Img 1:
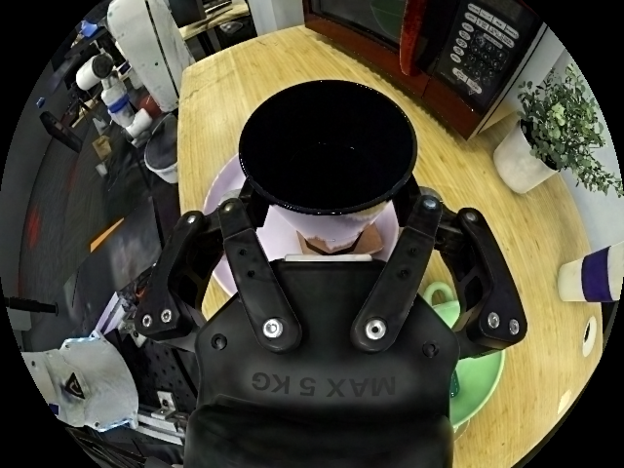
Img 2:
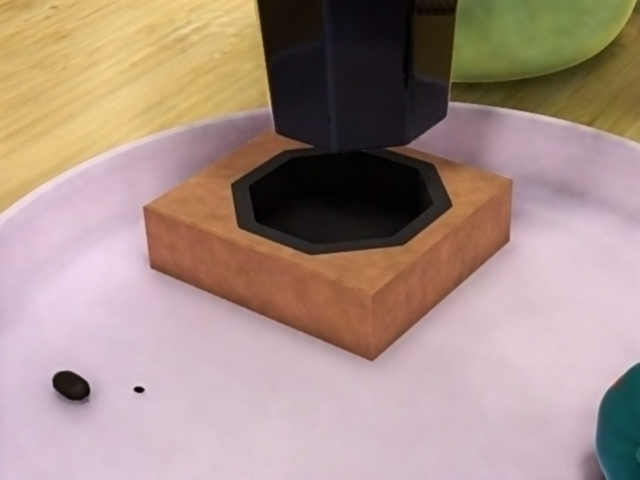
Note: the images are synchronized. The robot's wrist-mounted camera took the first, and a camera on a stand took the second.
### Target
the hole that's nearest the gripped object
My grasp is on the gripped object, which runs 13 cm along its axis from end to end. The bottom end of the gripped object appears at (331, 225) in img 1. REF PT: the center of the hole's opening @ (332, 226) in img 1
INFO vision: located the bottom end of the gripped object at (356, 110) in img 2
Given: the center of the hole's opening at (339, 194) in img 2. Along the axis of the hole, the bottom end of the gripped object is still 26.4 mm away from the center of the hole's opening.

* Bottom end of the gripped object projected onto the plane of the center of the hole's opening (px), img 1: (332, 232)

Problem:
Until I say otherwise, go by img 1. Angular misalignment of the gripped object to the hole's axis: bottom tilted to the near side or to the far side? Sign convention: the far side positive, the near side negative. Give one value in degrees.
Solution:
-0.5
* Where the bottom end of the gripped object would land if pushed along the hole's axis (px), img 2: (357, 188)
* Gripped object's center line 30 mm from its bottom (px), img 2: (353, 16)
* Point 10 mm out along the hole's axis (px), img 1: (332, 224)
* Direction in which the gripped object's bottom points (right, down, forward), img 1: [0.10, 0.27, 0.96]

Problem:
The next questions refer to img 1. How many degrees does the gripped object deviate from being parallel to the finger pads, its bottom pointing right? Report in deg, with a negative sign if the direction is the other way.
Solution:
0.0

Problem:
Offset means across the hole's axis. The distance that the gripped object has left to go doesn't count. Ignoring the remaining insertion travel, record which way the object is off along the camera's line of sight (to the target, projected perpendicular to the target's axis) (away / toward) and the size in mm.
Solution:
Toward, 7 mm

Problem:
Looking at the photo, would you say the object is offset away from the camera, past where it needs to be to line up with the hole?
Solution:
No

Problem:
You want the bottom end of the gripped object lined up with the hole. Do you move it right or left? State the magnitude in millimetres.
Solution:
0 mm
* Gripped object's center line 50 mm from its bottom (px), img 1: (330, 204)
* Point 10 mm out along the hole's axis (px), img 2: (338, 166)

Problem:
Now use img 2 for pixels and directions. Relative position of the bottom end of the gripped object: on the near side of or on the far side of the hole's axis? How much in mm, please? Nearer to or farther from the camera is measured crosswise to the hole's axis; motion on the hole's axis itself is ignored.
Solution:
Far side, 4 mm

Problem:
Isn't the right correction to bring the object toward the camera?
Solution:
Yes
